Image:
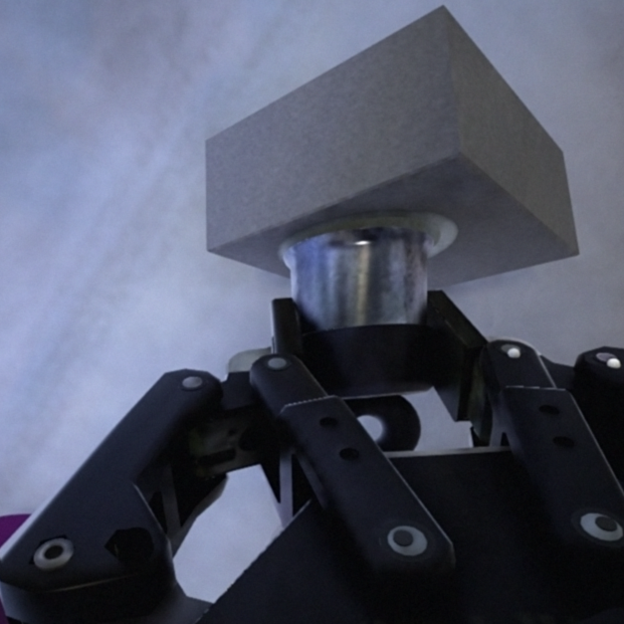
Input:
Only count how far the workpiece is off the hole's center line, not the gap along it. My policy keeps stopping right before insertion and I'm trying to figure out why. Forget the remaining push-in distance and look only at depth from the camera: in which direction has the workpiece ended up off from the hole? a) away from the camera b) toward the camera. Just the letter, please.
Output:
b
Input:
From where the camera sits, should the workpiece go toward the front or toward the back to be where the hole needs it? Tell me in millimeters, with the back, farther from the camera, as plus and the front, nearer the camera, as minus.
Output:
+6.3 mm
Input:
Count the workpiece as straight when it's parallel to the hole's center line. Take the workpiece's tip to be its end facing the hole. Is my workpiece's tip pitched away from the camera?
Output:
No.
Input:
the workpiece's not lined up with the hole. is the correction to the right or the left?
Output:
to the right
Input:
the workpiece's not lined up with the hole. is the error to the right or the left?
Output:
to the left
